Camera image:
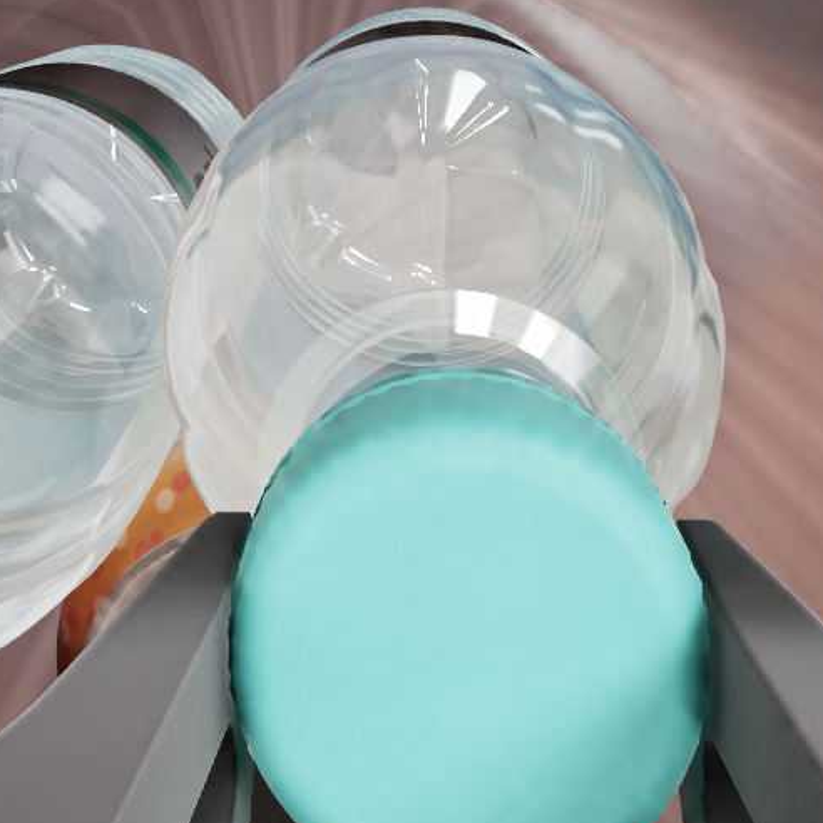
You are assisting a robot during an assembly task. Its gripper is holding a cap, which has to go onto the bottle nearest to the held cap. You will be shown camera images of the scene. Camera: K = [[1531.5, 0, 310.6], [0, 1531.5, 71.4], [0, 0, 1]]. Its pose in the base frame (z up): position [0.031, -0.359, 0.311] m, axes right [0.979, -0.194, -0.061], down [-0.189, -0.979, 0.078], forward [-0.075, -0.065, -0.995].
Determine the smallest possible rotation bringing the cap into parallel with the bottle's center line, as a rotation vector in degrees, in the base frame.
[5, 0, 0]
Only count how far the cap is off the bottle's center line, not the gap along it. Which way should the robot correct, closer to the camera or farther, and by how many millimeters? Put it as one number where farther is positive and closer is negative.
-2 mm
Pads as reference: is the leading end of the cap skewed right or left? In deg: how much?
left, 0.4 degrees
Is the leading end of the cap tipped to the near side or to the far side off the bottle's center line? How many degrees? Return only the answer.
far side, 4.9 degrees
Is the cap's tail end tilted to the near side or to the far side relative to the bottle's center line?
near side
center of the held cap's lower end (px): (461, 583)
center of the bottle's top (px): (450, 483)
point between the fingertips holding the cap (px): (460, 583)
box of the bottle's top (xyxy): [254, 289, 648, 672]
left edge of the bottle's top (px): (254, 496)
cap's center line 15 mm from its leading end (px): (467, 661)
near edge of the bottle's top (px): (433, 289)
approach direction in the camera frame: [0.06, -0.08, 1.00]
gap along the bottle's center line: 15 mm
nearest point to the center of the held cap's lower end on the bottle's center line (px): (456, 556)
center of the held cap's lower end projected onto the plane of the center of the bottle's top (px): (454, 507)
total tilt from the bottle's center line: 4.9 degrees
